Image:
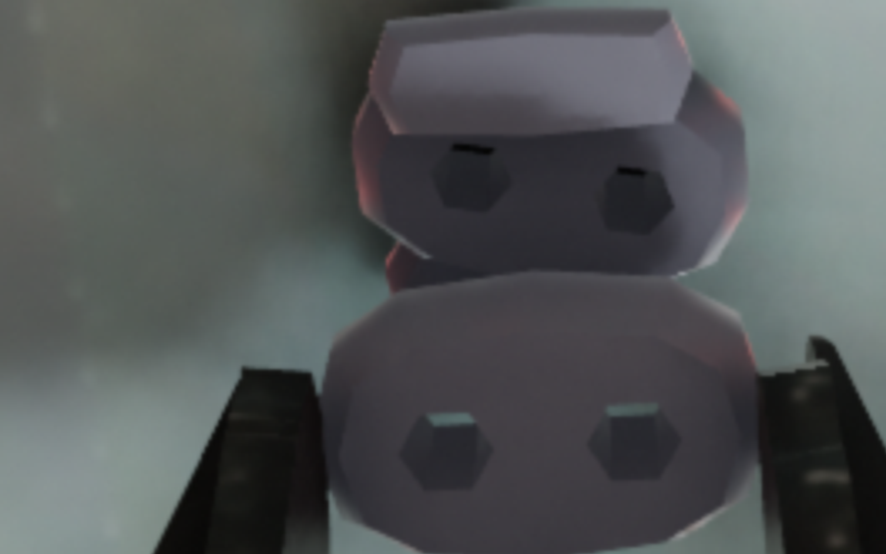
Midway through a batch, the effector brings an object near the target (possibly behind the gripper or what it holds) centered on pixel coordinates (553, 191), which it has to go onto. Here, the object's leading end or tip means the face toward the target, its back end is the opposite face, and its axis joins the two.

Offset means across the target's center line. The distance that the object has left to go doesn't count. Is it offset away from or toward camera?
Away
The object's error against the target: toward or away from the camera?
Away
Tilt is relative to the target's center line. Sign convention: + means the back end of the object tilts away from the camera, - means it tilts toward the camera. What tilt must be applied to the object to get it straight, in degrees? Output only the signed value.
+8
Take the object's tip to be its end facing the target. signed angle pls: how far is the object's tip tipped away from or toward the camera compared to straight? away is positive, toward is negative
+8°
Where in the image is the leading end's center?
(542, 384)
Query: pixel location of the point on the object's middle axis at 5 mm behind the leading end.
(541, 427)
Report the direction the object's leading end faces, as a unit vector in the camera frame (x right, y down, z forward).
[-0.04, -0.26, 0.96]
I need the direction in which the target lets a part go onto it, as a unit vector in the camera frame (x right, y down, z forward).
[-0.05, -0.40, 0.92]
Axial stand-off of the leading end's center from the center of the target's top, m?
0.011 m
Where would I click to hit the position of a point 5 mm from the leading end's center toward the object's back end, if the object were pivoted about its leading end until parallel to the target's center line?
(541, 440)
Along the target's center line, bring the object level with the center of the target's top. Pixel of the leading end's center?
(543, 276)
